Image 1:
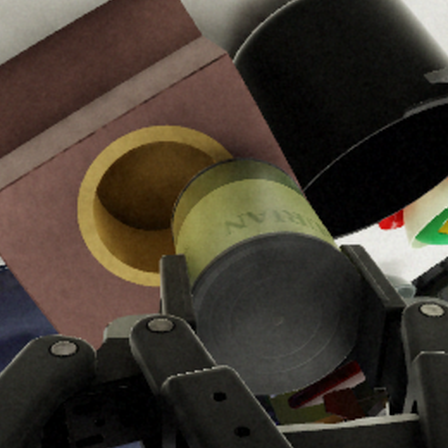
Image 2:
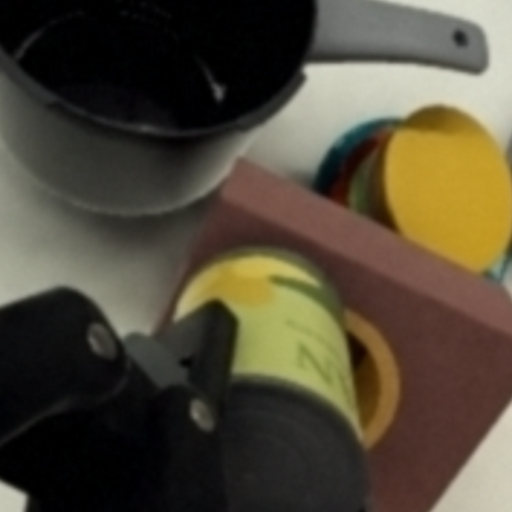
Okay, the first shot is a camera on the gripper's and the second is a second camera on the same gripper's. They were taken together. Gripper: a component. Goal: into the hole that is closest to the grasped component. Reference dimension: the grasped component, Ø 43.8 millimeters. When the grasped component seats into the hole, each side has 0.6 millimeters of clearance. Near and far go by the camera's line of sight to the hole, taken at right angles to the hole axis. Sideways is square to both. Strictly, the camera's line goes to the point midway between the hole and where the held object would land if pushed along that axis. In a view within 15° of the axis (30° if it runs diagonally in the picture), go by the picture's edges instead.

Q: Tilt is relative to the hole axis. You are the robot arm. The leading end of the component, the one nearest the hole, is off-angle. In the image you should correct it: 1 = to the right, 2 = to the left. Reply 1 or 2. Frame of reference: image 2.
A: 1
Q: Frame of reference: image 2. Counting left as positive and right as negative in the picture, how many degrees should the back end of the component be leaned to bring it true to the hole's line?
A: 2°
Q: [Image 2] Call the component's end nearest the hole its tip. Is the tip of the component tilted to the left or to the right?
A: The tip is tilted to the left.
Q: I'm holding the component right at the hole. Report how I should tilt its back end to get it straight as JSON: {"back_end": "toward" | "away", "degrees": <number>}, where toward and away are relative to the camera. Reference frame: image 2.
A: {"back_end": "toward", "degrees": 3}
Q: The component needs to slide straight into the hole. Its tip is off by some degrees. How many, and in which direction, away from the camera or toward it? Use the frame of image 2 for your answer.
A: 3 degrees, toward the camera.
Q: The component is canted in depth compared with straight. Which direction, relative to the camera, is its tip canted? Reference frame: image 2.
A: Toward the camera
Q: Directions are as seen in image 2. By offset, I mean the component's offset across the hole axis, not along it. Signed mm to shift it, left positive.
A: -11.9 mm
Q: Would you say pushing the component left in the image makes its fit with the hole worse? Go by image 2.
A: Yes
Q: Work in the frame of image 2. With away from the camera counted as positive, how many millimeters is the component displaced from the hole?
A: -20.8 mm
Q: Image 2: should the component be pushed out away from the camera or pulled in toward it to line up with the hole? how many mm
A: pushed out away from the camera, 20.8 mm
